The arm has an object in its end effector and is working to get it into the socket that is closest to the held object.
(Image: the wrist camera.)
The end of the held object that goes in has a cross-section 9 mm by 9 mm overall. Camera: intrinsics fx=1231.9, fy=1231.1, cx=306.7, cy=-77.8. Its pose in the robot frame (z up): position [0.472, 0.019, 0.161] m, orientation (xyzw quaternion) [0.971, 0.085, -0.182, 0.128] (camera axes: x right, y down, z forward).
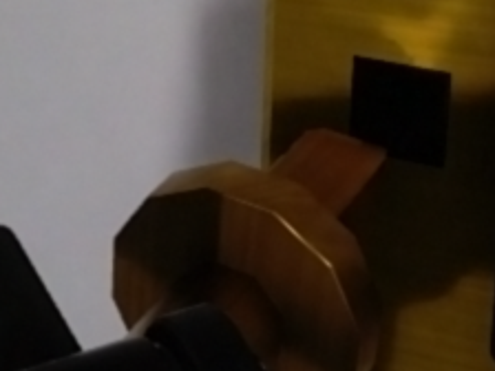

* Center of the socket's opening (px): [398, 111]
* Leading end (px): [351, 166]
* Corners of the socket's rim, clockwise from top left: [357, 60], [446, 76], [440, 163], [353, 145]
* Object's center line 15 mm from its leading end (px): [289, 241]
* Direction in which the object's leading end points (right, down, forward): [0.42, -0.31, 0.85]
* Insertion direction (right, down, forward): [0.38, -0.22, 0.90]
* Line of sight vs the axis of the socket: 28°
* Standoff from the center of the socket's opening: 15.4 mm
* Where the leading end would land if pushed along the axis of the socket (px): [397, 113]
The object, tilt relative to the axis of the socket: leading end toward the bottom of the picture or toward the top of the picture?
Up
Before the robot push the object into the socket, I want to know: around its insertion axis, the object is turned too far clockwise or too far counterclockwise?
Too far clockwise
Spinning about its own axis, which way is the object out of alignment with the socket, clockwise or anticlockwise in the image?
It's out clockwise.
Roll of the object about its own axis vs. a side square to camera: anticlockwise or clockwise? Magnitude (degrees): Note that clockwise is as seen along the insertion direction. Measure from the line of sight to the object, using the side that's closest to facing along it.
Anticlockwise, 27°
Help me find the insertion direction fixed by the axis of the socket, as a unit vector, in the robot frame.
[0.00, 0.00, -1.00]
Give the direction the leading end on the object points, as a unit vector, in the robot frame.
[0.04, 0.11, -0.99]
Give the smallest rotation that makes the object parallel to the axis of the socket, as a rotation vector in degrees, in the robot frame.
[-6, 2, 0]
